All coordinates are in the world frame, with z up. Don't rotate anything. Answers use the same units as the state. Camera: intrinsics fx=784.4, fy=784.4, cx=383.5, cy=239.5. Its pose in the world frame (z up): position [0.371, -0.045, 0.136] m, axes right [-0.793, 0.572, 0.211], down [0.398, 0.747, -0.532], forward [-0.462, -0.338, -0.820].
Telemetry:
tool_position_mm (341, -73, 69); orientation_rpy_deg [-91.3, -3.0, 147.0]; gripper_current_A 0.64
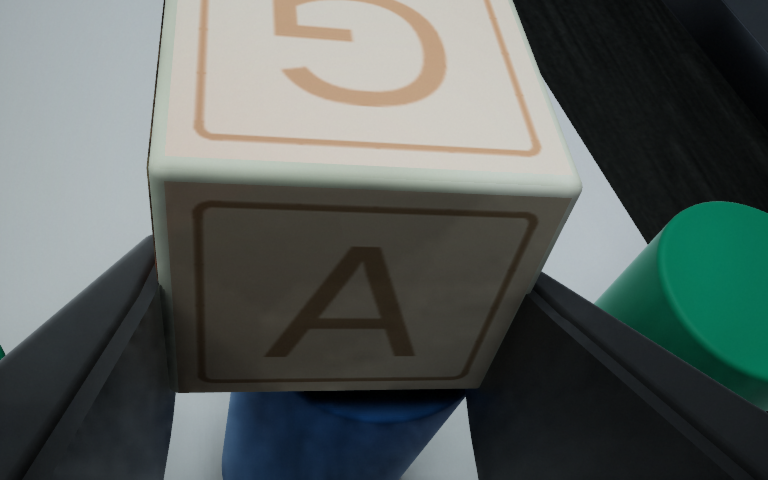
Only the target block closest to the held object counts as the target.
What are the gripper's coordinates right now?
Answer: (341, -73, 69)
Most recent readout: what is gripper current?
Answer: 0.64 A
